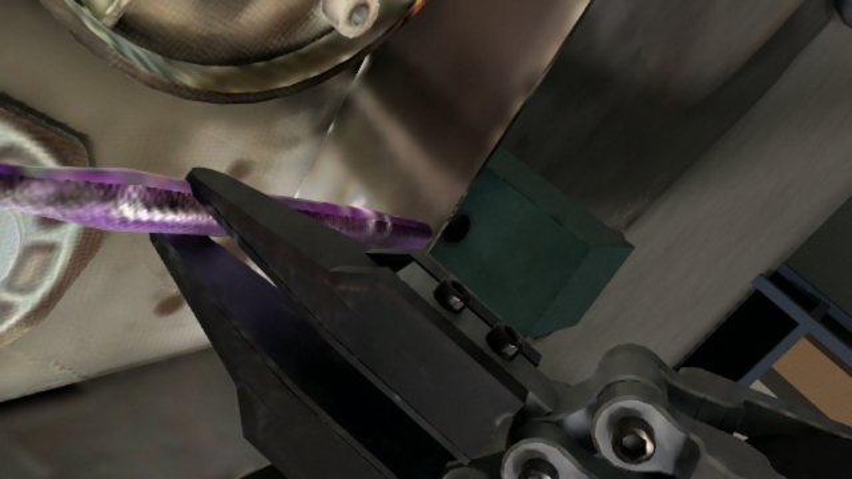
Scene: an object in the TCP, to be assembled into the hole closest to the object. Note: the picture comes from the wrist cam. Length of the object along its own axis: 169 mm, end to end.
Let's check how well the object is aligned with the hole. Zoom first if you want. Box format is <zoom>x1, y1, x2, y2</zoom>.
<zoom>300, 150, 480, 330</zoom>
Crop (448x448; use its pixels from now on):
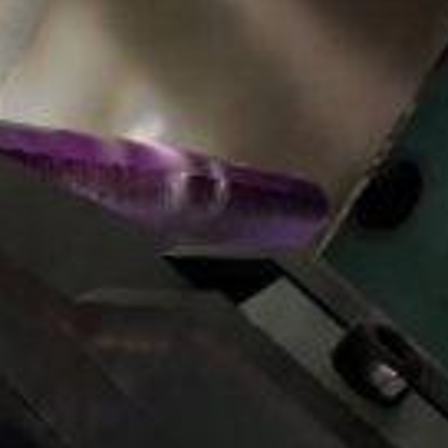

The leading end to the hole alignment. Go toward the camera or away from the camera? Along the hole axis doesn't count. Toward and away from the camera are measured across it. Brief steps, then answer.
Leading end at [318, 217], hole at [388, 196]
Gap along the axis ≈ 18.9 mm
Pushed straight in, it lands at [405, 219]
Its miss has a component of 17.7 px toward the camera
Scale that way ≈ 7.54 px/mm
Offset = 17.7 / 7.54 = 2.3 mm
So: Away

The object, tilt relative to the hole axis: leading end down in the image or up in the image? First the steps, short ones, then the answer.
Leading end at [318, 217]
30 mm back along its center line: [167, 200]
If it were straight, that would be at [145, 215]
The difference has a component of 15.1 px up in the image
At about 11.04 px/mm, that's 15.1 / 11.04 = 1.4 mm
Its tail end leans asin(1.4 / 30) = 3° that way, so its leading end points down in the image
So: Down

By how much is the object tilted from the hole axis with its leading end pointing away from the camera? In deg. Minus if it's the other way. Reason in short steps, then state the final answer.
Leading end at [318, 217]
30 mm back along its center line: [167, 200]
If it were straight, that would be at [145, 215]
The difference has a component of 20.9 px toward the camera
At about 8.76 px/mm, that's 20.9 / 8.76 = 2.4 mm
Its tail end leans asin(2.4 / 30) = 5° that way, so its leading end points away from the camera
So: 5
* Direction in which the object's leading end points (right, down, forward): [0.46, 0.05, 0.89]
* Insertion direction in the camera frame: [0.53, 0.01, 0.85]
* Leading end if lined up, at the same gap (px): [300, 193]
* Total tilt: 5°
